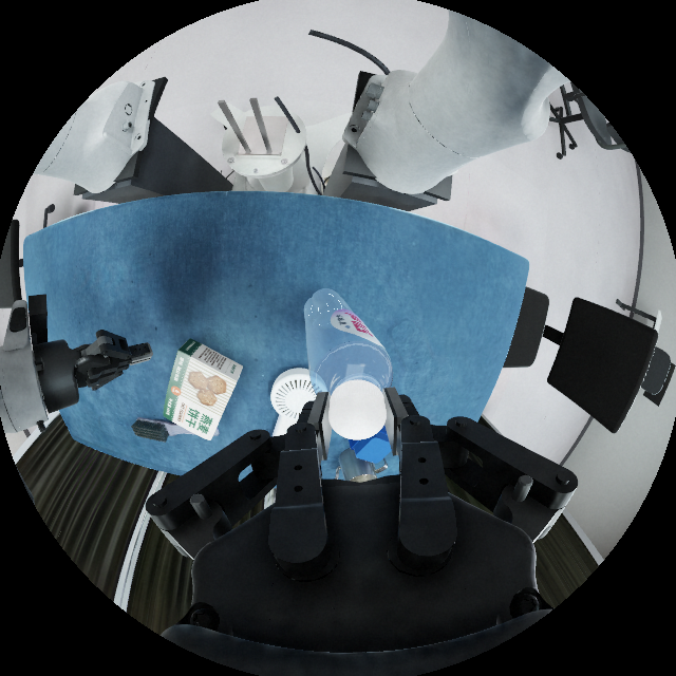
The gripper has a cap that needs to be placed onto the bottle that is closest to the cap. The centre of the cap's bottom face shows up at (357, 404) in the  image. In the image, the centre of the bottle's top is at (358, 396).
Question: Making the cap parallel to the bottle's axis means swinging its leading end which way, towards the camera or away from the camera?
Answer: towards

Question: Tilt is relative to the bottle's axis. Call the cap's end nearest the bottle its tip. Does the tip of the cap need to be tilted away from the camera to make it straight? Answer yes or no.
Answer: no

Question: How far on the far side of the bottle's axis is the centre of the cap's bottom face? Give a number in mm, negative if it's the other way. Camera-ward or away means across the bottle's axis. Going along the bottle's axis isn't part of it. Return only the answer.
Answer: -5.0

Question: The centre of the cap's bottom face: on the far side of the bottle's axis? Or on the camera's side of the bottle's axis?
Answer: camera's side

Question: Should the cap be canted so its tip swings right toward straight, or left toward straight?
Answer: Left

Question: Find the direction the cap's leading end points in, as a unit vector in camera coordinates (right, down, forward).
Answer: [0.05, -0.27, 0.96]

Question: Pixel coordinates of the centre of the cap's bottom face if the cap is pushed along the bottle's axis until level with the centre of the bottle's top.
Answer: (352, 392)

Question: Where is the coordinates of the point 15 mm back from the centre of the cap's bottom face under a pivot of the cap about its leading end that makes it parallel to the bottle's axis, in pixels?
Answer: (363, 420)
